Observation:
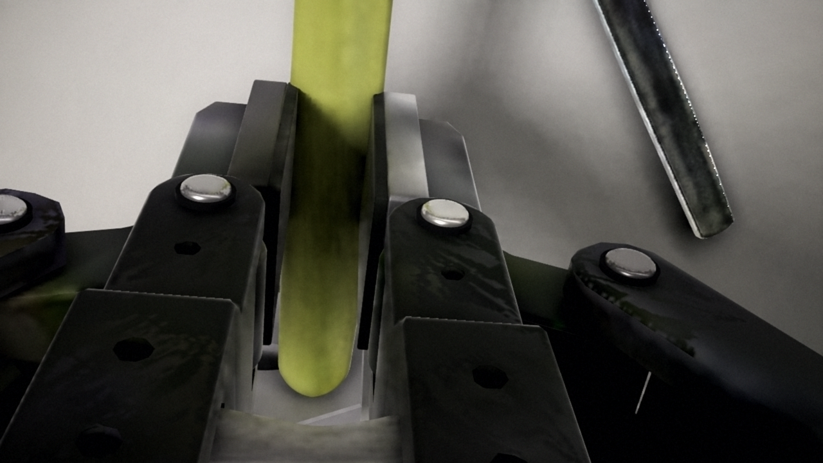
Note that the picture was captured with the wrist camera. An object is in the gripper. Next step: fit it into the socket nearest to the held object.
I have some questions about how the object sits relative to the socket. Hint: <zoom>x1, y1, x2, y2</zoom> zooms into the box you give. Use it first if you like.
<zoom>110, 90, 480, 460</zoom>
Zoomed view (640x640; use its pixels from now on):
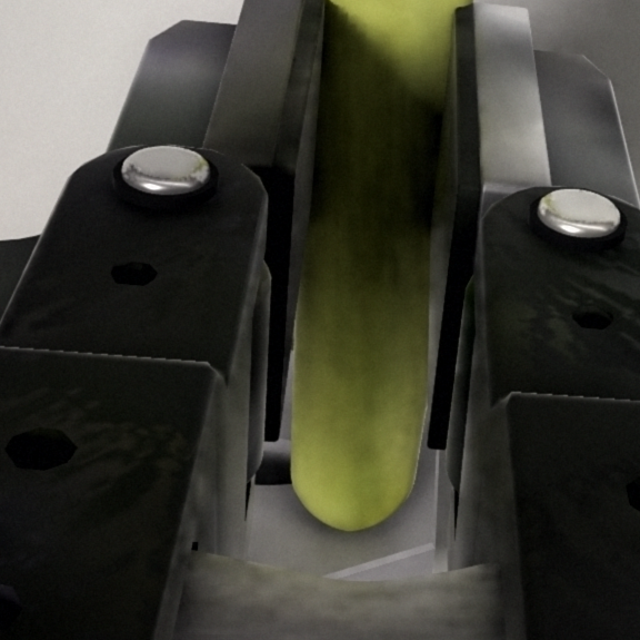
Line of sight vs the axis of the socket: 51 degrees
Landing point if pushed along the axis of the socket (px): (349, 516)
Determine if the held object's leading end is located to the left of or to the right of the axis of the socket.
Right
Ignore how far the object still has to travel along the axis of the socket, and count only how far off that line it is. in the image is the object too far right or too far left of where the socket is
too far right
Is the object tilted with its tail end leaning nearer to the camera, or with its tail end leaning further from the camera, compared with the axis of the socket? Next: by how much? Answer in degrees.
Nearer, 1 degree
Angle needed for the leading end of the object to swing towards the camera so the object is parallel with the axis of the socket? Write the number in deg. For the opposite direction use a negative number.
+1
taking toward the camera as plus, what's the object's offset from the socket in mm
+9 mm
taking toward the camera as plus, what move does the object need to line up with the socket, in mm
-9 mm
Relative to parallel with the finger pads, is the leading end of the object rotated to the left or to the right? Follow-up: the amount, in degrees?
0 degrees
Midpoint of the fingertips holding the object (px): (385, 96)
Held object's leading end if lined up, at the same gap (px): (263, 454)
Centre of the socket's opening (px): (263, 460)
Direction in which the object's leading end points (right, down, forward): [-0.12, 0.85, 0.51]
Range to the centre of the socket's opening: 16.6 cm
